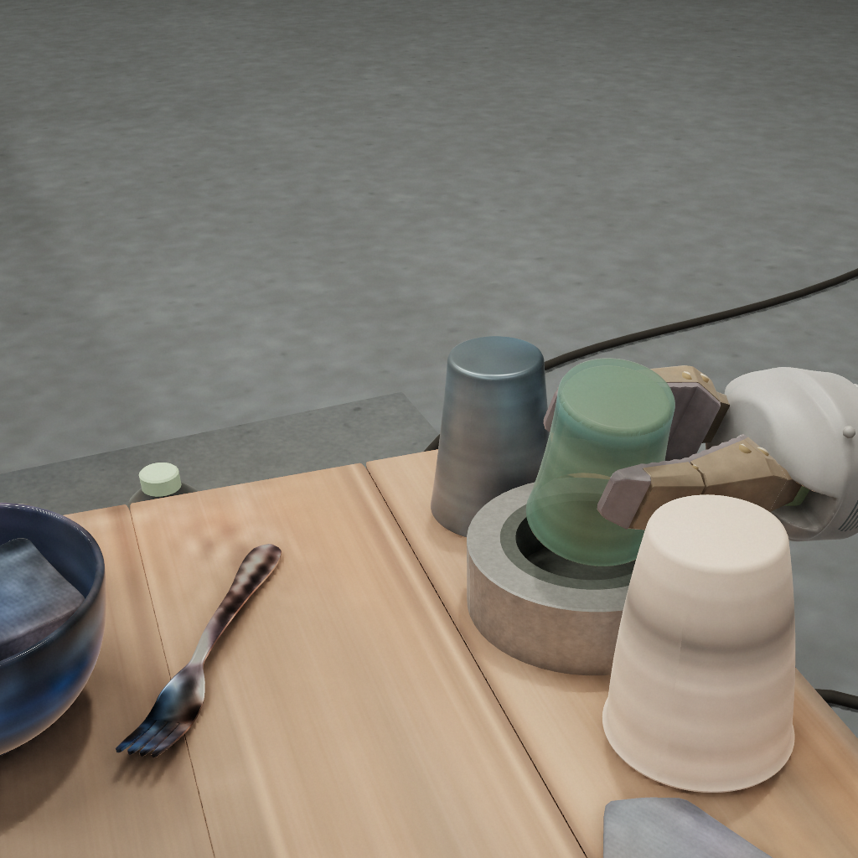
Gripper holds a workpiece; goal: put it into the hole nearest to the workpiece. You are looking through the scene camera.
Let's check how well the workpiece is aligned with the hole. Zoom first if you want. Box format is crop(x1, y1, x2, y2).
crop(450, 370, 760, 680)
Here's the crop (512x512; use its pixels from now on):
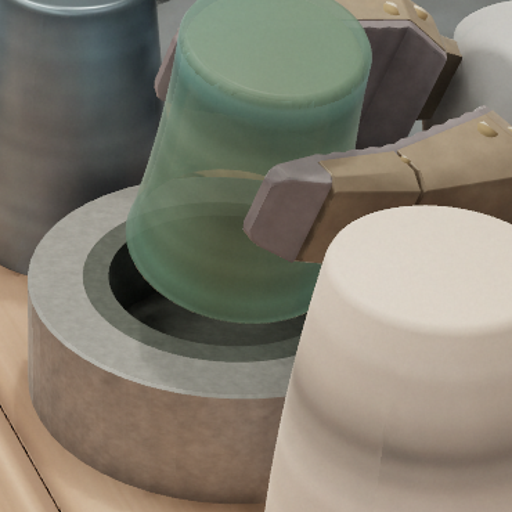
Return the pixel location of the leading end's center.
[236, 242]
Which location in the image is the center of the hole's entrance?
[226, 277]
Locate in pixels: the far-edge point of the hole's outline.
[229, 215]
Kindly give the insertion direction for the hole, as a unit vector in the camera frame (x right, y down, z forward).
[0.02, 0.87, 0.48]
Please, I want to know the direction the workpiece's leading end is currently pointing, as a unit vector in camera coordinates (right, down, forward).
[-0.06, 0.74, 0.67]
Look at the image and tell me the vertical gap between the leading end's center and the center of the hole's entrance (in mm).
9 mm
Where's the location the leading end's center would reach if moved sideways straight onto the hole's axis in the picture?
[227, 252]
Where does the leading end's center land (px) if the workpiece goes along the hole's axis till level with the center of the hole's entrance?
[234, 268]
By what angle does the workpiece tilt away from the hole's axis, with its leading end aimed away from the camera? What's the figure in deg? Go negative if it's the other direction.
12
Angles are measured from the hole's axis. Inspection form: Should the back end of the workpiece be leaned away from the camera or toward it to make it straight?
The back end should be leaned 12° away from the camera.
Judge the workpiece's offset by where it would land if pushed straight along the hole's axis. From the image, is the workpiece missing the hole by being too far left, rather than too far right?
No
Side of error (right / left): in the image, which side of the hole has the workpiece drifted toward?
Right
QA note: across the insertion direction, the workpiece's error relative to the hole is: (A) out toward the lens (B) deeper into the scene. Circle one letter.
B
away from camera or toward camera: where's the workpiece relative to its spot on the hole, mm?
away from camera, 6 mm
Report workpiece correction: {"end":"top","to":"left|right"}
{"end":"top","to":"left"}
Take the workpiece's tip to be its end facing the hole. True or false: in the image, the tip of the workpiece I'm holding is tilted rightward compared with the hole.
False
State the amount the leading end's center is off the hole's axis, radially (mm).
6 mm
